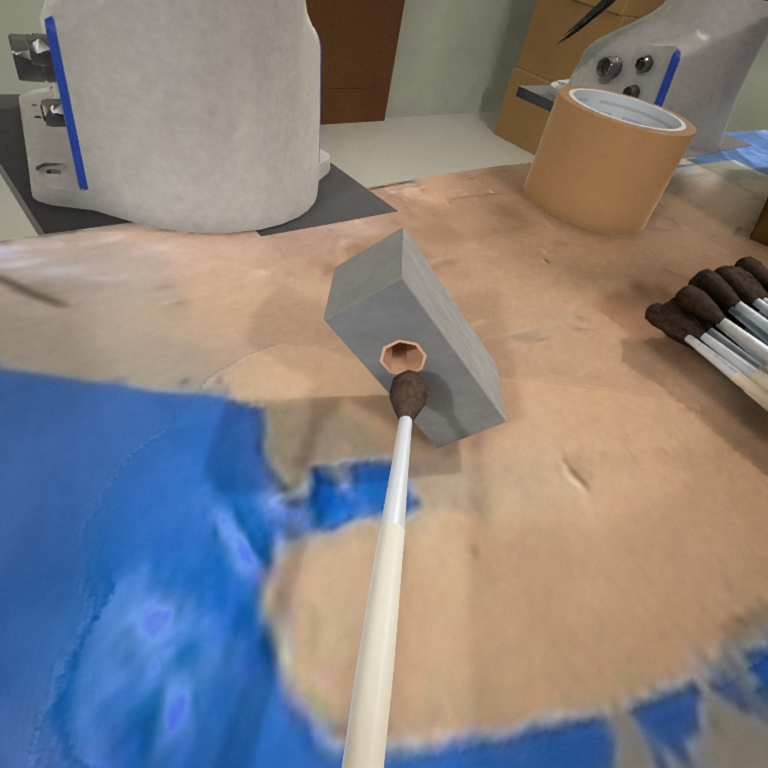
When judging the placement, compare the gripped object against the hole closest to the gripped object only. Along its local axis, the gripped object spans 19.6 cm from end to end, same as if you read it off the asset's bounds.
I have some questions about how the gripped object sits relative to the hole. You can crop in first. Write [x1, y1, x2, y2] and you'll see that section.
[310, 260, 500, 450]
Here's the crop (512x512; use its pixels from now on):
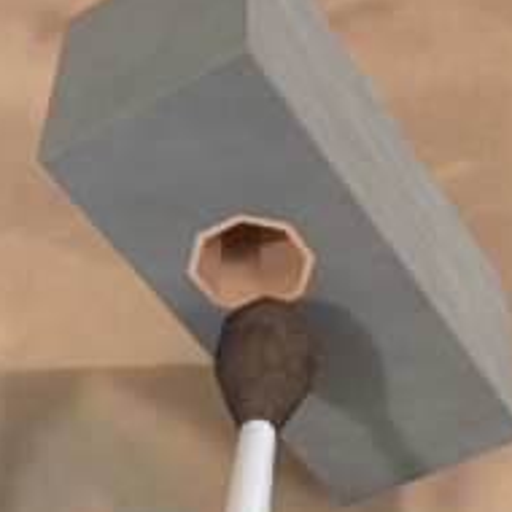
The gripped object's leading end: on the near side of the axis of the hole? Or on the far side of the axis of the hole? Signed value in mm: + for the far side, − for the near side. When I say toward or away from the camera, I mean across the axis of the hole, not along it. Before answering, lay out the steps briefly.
Leading end at x=271, y=317, hole at x=250, y=265
Gap along the axis ≈ 7.6 mm
Pushed straight in, it lands at x=272, y=276
Its miss has a component of 11.1 px to the far side
Scale that way ≈ 6.27 px/mm
Offset = 11.1 / 6.27 = 1.8 mm
=> 1.8
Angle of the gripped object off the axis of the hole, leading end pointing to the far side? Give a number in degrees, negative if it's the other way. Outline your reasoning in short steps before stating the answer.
Leading end at x=271, y=317
20 mm back along its center line: x=257, y=433
If it were straight, that would be at x=271, y=439
The difference has a component of 6.0 px to the near side
At about 6.36 px/mm, that's 6.0 / 6.36 = 0.9 mm
Its back end leans asin(0.9 / 20) = 3° that way, so its leading end points to the far side
=> 3
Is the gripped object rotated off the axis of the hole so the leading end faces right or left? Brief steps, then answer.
Leading end at x=271, y=317
20 mm back along its center line: x=257, y=433
If it were straight, that would be at x=271, y=439
The difference has a component of 13.6 px left
At about 9.2 px/mm, that's 13.6 / 9.2 = 1.5 mm
Its back end leans asin(1.5 / 20) = 4° that way, so its leading end points right
=> right
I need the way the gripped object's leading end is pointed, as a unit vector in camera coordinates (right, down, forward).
[0.12, -0.63, 0.76]
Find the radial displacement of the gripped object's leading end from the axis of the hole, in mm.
3.2 mm
